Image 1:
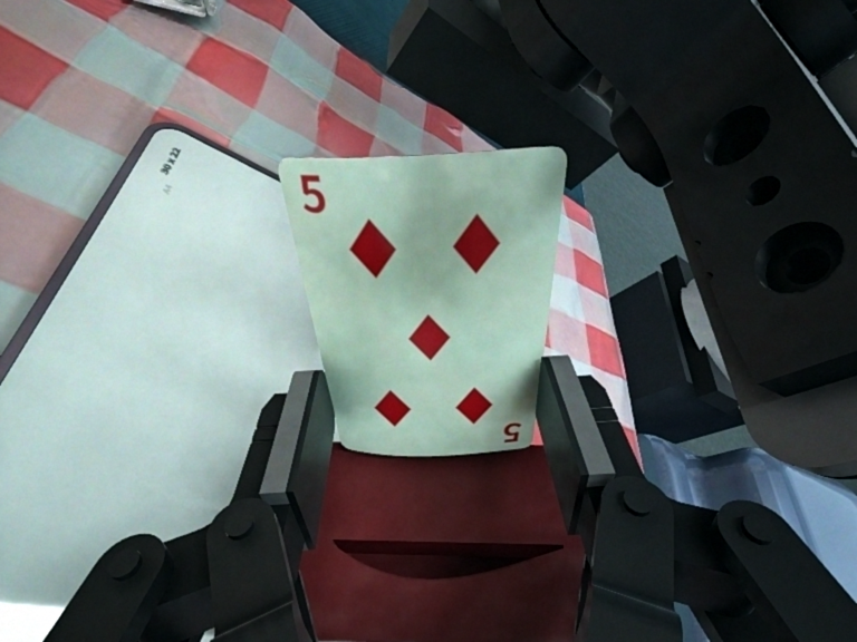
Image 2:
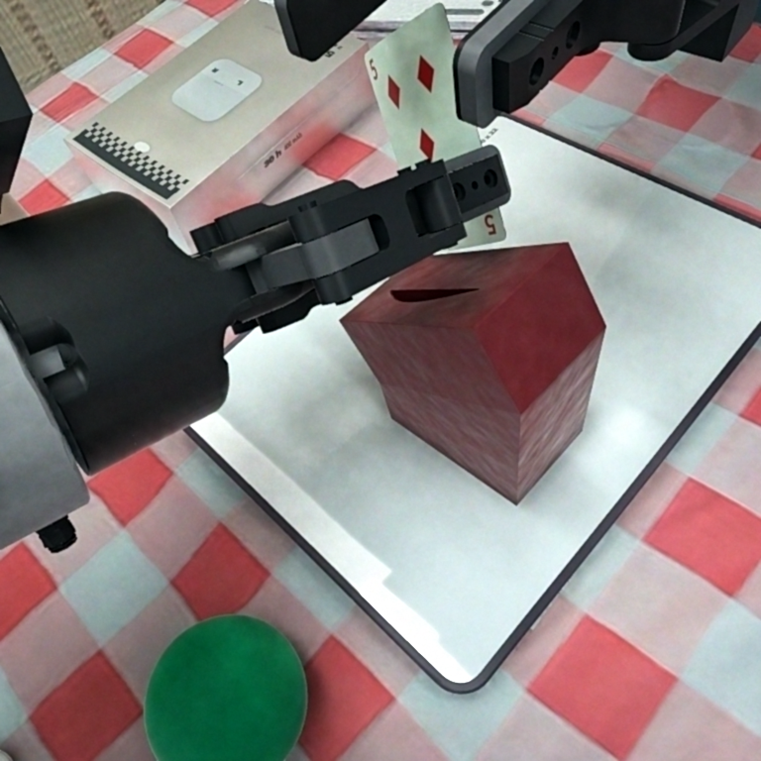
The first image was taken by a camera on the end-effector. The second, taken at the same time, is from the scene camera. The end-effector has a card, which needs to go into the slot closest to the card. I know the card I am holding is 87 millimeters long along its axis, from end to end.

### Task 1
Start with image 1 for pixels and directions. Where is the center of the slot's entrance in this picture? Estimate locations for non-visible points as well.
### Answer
(446, 560)
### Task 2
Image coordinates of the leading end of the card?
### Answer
(435, 451)
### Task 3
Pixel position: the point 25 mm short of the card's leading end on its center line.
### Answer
(432, 389)
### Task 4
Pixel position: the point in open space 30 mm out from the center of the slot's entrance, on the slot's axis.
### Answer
(448, 526)
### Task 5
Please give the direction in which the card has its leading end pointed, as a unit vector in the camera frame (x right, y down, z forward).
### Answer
[0.04, 0.81, 0.59]
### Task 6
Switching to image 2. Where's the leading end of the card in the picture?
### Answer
(460, 248)
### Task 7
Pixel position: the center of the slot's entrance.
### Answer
(423, 295)
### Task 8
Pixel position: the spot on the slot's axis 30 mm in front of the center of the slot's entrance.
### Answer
(386, 232)
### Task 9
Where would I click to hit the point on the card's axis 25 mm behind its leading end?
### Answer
(443, 189)
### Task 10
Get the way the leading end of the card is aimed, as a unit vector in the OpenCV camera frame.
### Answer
[0.32, 0.91, 0.27]
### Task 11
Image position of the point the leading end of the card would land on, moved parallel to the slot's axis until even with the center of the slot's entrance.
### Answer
(464, 256)
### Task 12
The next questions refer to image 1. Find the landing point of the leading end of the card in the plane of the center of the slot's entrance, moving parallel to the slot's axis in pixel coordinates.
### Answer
(435, 456)
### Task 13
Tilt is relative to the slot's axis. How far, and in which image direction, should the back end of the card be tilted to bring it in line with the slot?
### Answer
2° to the right
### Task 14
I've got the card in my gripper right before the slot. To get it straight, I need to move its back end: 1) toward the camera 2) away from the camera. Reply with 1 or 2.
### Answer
1
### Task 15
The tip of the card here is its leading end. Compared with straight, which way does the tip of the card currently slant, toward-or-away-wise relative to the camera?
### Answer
Toward the camera
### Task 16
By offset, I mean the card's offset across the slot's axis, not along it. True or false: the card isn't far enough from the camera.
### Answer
False
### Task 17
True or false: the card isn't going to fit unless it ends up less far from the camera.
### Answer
True
